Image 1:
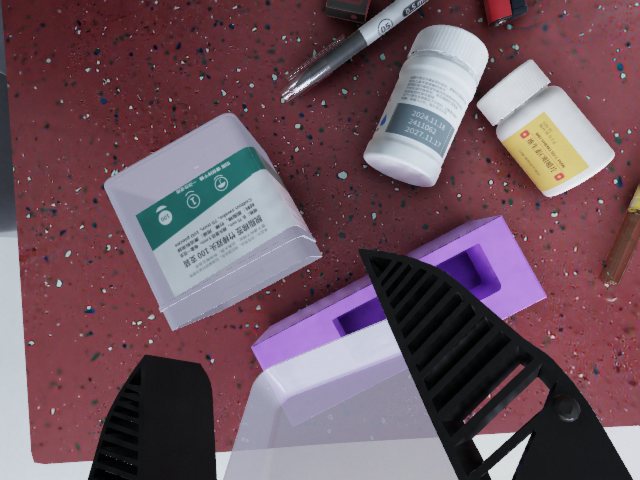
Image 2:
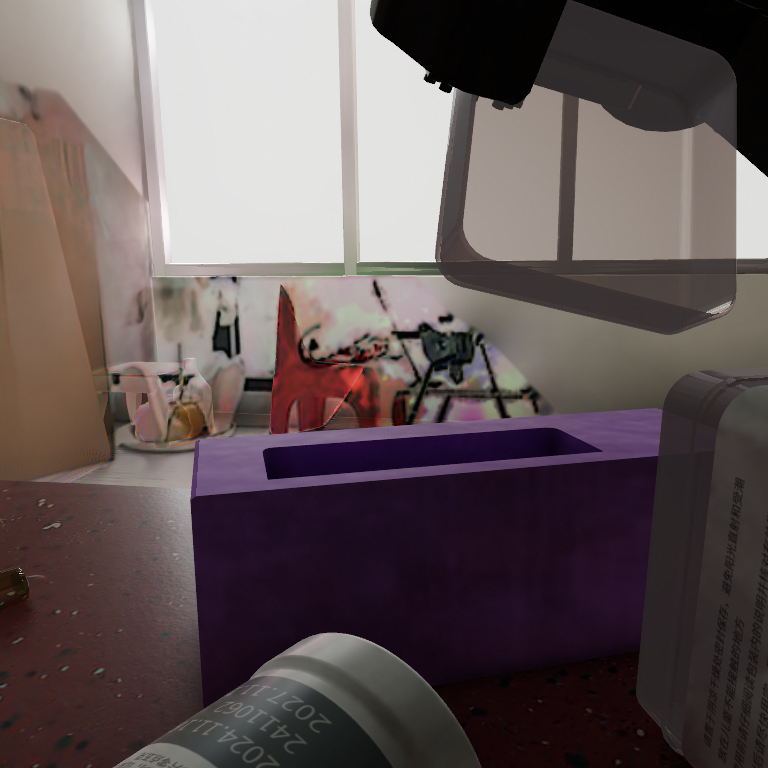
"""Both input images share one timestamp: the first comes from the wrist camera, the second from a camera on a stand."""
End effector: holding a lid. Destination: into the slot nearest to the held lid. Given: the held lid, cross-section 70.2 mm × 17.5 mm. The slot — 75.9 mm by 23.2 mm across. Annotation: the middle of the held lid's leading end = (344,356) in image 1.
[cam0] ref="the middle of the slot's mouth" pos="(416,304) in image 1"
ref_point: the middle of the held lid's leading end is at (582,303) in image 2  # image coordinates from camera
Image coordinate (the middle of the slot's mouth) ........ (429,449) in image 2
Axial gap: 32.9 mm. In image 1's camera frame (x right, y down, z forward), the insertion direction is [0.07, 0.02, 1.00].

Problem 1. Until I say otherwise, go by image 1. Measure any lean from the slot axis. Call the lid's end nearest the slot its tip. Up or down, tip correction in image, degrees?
Down 26.4°
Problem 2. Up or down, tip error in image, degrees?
Up 26.4°
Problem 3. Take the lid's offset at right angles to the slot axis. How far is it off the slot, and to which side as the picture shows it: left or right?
32.8 mm to the left
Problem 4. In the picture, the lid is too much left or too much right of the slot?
Too much left
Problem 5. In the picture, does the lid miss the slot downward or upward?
It misses downward in the picture.
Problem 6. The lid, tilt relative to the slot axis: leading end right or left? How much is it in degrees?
right, 1.4°
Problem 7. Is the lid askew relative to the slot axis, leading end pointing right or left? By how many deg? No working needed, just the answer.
right, 1.4°
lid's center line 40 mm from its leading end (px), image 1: (341,455)
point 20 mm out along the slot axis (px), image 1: (425,311)
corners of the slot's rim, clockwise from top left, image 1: (331,320), (479,242), (504,288), (355,364)
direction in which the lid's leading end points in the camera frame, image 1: [0.08, -0.43, 0.90]
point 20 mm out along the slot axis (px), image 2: (430,364)
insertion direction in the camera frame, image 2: [0.01, 0.98, 0.19]
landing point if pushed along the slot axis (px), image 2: (575,441)
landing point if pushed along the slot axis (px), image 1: (344,335)
